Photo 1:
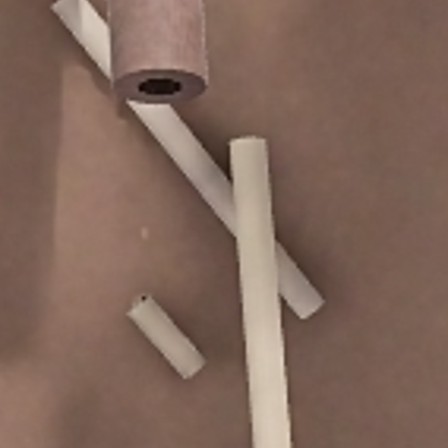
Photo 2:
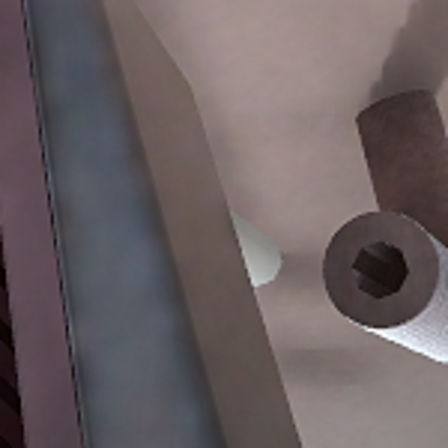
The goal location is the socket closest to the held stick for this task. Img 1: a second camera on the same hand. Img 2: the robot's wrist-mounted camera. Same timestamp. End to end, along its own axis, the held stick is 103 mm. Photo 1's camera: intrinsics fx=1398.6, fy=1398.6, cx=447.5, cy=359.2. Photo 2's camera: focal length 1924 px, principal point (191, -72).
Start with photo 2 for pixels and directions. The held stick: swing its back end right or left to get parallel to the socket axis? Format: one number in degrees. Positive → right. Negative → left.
2
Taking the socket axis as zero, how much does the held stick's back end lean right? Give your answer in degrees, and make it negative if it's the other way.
-2
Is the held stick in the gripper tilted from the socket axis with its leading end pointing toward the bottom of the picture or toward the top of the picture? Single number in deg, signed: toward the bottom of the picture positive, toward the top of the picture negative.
4
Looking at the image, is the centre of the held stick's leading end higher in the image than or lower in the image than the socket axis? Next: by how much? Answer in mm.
higher, 0.4 mm
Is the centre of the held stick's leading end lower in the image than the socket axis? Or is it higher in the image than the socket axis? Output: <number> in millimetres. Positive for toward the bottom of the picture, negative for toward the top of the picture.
-0.4
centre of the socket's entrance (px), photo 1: (160, 87)
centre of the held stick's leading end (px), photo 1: (247, 142)
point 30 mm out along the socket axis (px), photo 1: (175, 336)
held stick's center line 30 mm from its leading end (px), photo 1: (268, 391)
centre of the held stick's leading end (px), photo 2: (258, 261)
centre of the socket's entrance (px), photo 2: (380, 269)
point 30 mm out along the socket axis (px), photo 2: (317, 230)
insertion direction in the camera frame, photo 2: [0.26, 0.27, 0.93]
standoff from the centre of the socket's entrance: 6.2 mm
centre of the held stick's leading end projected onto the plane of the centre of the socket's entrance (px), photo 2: (272, 268)
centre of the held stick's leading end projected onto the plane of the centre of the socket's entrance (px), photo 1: (244, 93)
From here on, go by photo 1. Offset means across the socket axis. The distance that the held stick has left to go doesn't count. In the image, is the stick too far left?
No
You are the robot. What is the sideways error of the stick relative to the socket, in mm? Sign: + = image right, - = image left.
+9.8 mm
